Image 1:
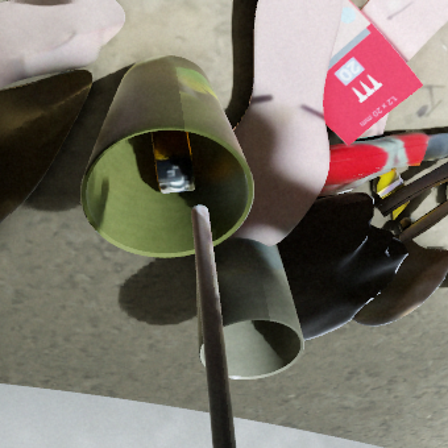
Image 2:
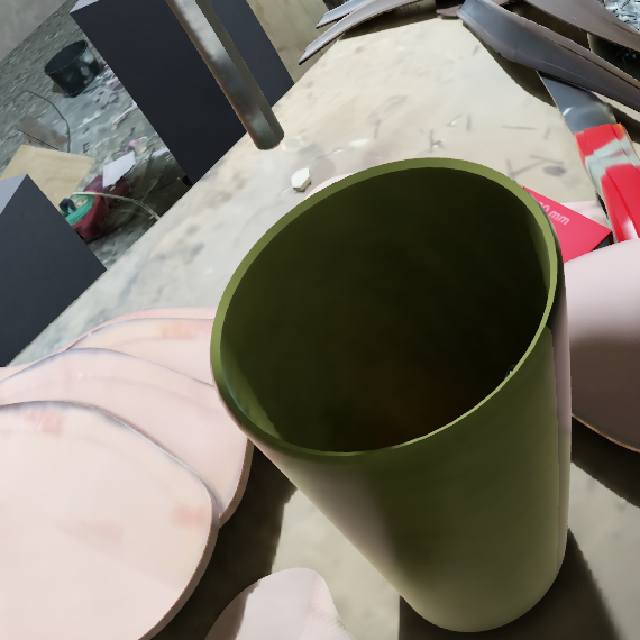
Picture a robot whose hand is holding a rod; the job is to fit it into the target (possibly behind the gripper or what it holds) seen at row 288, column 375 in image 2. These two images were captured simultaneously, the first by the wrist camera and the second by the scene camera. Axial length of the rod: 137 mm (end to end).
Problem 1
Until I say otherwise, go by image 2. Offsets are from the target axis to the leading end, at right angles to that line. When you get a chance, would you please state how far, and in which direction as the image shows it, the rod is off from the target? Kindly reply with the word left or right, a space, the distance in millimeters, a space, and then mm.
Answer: left 4.4 mm

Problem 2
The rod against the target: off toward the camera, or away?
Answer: away

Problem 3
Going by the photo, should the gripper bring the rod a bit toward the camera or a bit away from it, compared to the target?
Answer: A bit toward the camera, 18.0 mm.
